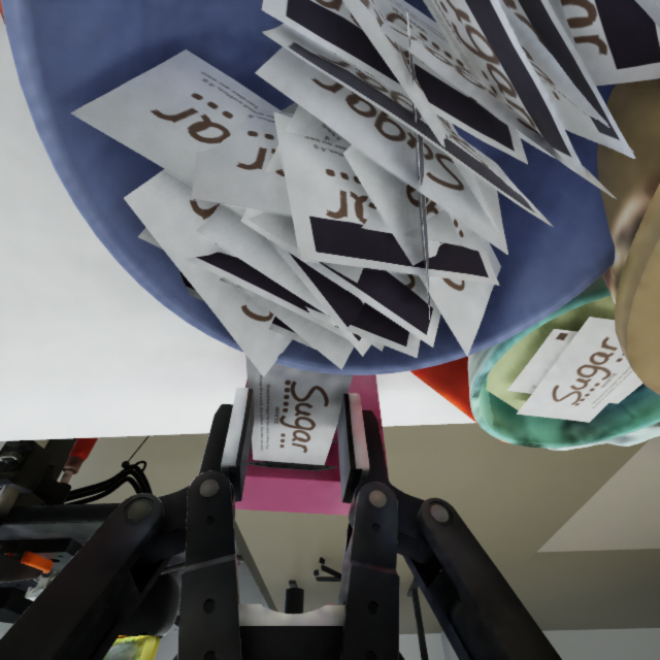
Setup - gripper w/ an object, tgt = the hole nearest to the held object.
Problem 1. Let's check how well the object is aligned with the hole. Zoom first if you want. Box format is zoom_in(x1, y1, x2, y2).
zoom_in(190, 340, 340, 490)
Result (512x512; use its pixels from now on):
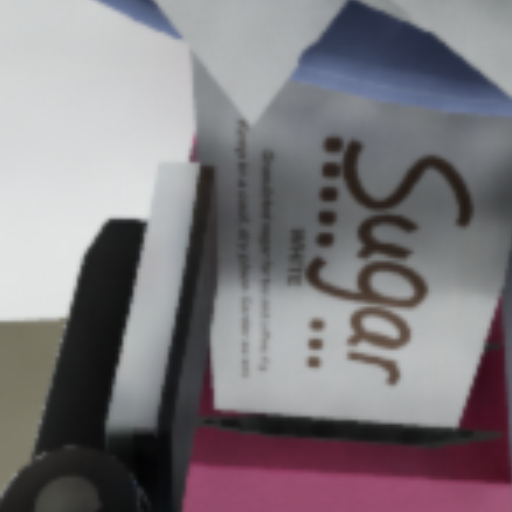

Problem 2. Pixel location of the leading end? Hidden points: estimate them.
[337, 418]

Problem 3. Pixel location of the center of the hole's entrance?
[340, 429]

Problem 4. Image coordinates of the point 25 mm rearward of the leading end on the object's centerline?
[353, 293]

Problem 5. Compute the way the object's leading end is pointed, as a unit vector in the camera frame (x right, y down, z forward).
[-0.15, 0.83, 0.54]

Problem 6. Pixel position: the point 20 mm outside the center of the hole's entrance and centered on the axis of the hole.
[348, 352]

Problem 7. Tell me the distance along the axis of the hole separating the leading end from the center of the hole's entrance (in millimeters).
2.4

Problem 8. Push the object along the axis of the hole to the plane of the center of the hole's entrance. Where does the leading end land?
[336, 427]

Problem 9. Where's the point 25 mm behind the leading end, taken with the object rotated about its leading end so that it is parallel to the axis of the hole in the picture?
[347, 317]

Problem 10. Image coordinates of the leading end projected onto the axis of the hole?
[341, 420]

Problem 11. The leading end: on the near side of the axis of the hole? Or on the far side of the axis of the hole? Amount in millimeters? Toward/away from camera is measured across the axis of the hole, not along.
0.3 mm to the far side

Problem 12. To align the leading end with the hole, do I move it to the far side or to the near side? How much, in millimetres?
0.3 mm to the near side

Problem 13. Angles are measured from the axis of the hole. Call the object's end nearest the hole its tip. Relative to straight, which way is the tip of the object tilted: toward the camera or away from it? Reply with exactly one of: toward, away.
toward

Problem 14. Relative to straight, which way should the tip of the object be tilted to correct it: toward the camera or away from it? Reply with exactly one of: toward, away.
away

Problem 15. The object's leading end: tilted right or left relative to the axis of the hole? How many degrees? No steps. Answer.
1° left

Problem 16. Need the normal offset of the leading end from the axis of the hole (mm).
0.6

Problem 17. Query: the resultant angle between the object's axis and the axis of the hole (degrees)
9
